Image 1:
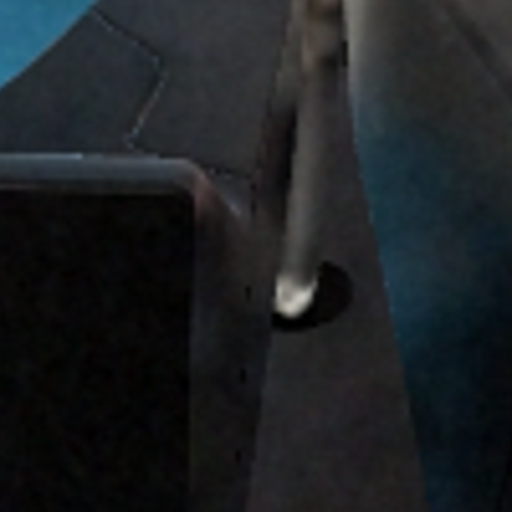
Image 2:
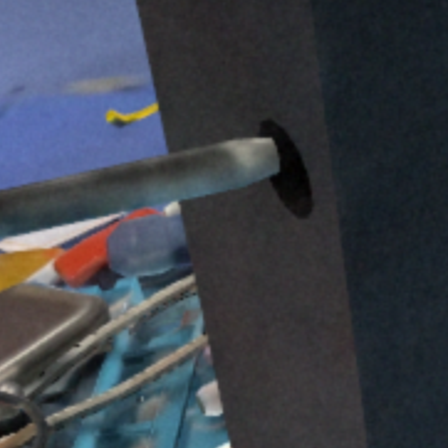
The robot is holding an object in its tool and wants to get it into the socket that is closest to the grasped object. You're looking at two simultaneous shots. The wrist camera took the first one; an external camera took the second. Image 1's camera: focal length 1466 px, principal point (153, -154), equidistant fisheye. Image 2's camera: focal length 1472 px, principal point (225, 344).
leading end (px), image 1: (289, 302)
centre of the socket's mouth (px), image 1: (298, 294)
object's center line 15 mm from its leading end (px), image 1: (302, 175)
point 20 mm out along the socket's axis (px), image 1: (269, 113)
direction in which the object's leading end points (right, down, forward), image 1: [-0.01, 0.89, 0.45]
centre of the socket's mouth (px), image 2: (285, 169)
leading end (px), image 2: (274, 154)
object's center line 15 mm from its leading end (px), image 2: (122, 192)
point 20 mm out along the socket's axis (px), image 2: (100, 249)
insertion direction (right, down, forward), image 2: [0.87, -0.40, 0.27]
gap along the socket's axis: 1.0 mm
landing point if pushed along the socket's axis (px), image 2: (283, 150)
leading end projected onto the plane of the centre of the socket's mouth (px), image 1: (291, 310)
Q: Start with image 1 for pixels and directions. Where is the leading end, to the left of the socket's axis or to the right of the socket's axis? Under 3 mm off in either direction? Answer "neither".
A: neither
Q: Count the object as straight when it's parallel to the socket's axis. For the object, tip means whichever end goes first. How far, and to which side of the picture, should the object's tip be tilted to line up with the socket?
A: 11° to the right
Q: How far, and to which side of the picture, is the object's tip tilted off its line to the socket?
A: 11° to the left
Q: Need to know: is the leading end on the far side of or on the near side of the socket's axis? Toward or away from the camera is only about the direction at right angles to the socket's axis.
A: near side
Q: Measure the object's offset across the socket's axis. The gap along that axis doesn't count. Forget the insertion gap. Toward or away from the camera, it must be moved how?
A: Away from the camera
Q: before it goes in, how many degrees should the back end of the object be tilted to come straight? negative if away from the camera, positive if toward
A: -6°
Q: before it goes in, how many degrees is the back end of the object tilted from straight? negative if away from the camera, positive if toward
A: +6°
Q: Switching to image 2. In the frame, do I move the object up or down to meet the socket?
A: down
